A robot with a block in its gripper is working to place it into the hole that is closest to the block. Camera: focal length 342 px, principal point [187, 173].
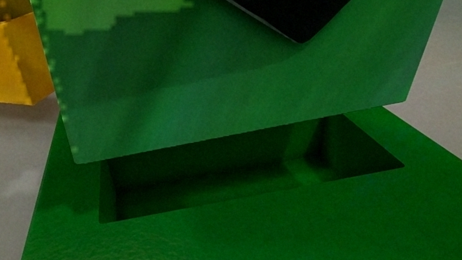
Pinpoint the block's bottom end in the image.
[226, 95]
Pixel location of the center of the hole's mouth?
[235, 151]
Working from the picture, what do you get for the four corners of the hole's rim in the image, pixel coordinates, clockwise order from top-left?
[101, 139], [328, 101], [406, 166], [98, 224]
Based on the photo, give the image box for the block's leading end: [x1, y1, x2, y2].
[68, 55, 407, 166]
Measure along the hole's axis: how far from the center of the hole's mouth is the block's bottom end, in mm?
14.5 mm
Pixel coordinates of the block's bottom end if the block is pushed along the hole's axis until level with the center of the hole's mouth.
[227, 154]
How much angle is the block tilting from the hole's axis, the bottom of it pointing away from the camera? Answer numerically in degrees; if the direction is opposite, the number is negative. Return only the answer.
-1
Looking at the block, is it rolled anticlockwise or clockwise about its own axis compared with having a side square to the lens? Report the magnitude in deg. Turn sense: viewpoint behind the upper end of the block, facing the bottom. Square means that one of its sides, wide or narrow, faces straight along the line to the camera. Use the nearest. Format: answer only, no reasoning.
anticlockwise, 24°
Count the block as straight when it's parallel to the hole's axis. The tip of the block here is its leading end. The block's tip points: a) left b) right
a
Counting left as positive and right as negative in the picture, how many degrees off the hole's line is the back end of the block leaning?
-3°
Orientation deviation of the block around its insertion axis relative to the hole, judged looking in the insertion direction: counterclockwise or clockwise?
counterclockwise
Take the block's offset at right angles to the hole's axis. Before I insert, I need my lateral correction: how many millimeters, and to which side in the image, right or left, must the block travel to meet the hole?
2.0 mm, right
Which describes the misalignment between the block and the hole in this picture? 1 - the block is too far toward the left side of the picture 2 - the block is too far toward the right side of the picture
1
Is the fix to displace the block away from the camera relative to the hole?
Yes
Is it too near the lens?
Yes
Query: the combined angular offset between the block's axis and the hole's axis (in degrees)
3°
